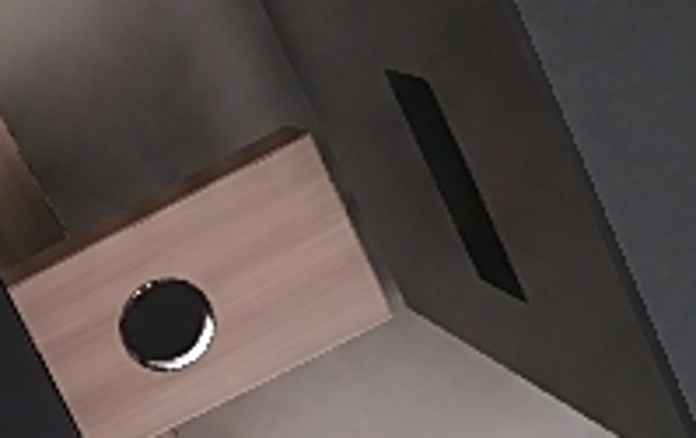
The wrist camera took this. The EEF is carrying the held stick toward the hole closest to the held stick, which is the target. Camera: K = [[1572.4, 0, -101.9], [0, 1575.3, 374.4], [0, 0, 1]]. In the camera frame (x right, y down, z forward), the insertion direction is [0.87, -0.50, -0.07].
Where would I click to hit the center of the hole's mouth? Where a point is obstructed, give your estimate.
[456, 185]

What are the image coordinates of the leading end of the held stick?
[342, 219]

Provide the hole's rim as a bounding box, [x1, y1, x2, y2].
[382, 67, 530, 305]

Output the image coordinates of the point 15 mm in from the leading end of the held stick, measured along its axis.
[181, 301]

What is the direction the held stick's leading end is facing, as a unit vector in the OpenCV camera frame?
[0.89, -0.45, -0.10]

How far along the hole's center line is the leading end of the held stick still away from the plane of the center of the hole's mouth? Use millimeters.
6 mm

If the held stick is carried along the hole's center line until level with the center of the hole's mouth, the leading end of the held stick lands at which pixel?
[402, 185]

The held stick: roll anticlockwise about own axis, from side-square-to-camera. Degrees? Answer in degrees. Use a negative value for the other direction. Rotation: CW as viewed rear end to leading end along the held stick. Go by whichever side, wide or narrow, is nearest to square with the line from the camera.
-15.7

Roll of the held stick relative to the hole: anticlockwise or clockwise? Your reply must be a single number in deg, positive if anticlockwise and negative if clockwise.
3.6

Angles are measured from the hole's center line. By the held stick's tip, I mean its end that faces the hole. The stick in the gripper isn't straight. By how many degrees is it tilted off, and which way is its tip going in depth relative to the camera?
1.6°, tip toward the camera

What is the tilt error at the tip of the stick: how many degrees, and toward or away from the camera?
1.6° toward the camera

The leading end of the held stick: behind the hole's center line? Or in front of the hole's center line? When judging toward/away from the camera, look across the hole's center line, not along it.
behind

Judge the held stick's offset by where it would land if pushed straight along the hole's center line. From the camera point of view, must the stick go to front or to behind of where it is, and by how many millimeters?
To front, 13 mm

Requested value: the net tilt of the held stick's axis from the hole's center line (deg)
3.2

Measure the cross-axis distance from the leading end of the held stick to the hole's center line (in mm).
13
